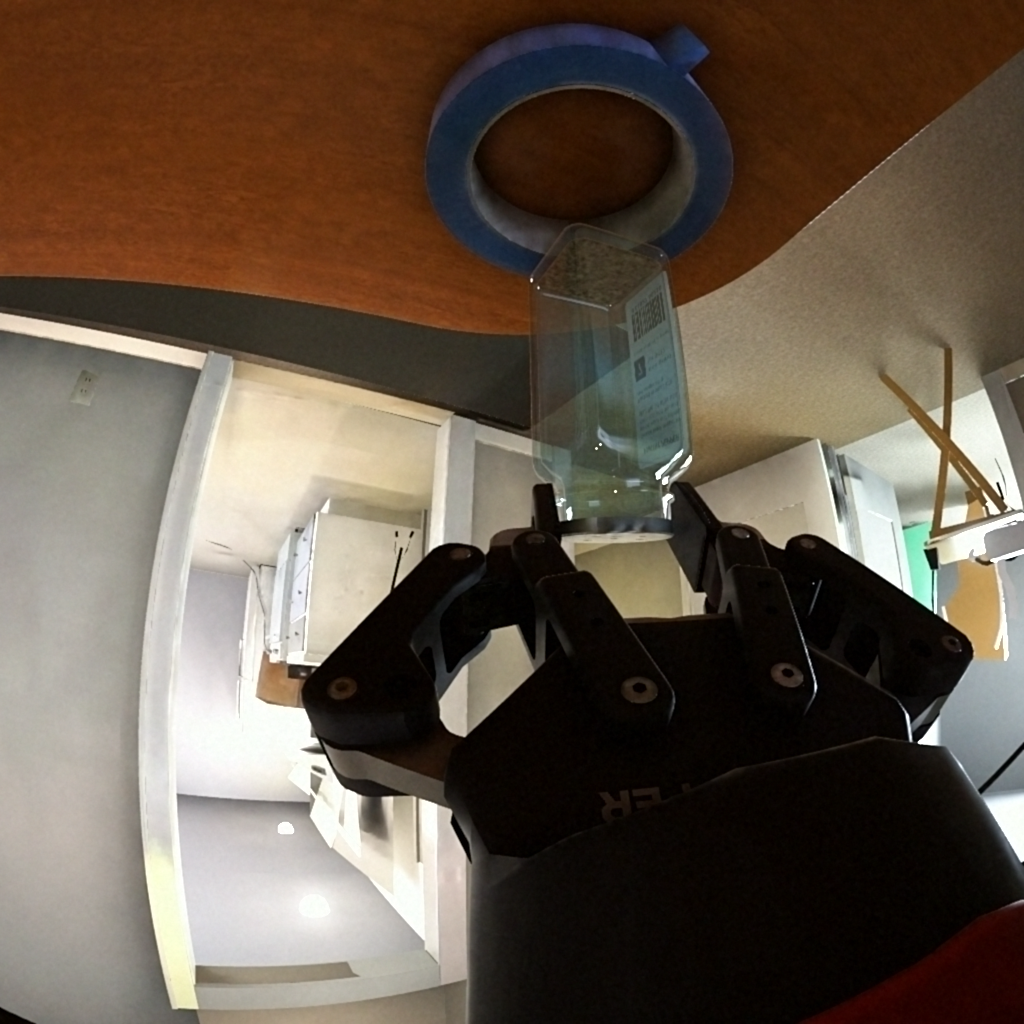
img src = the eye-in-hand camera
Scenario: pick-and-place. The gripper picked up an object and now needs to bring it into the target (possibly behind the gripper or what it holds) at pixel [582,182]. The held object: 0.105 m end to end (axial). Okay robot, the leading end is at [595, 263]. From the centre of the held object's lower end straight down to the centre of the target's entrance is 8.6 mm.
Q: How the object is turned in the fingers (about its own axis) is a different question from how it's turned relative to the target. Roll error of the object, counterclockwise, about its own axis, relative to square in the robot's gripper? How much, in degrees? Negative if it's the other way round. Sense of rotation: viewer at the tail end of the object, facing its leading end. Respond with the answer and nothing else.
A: -21
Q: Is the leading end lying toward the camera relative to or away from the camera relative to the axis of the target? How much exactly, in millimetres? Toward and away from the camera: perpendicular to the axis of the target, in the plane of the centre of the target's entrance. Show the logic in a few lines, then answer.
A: Leading end at [595, 263], target at [582, 182]
Gap along the axis ≈ 8.6 mm
Pushed straight in, it lands at [593, 249]
Its miss has a component of 67.3 px away from the camera
Scale that way ≈ 2.03 px/mm
Offset = 67.3 / 2.03 = 33.2 mm
Answer: 33.2 mm away
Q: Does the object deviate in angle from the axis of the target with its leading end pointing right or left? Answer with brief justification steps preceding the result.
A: Leading end at [595, 263]
50 mm back along its center line: [604, 379]
If it were straight, that would be at [609, 365]
The difference has a component of 6.1 px left
At about 2.94 px/mm, that's 6.1 / 2.94 = 2.1 mm
Its tail end leans asin(2.1 / 50) = 2° that way, so its leading end points right
Answer: Right
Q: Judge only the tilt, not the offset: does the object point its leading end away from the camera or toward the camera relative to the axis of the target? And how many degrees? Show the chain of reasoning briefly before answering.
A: If it were straight, the object would be seen about 43° from end-on
It's seen about 54° from end-on
Its tail end leans 54 - 43 = 11° away from the camera, so its leading end points toward the camera
Answer: 11° toward
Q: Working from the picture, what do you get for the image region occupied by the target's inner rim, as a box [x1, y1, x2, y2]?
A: [471, 88, 690, 258]
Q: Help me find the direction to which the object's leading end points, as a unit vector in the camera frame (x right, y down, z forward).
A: [0.00, -0.99, 0.14]
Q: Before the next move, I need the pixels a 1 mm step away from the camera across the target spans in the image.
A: 2.2
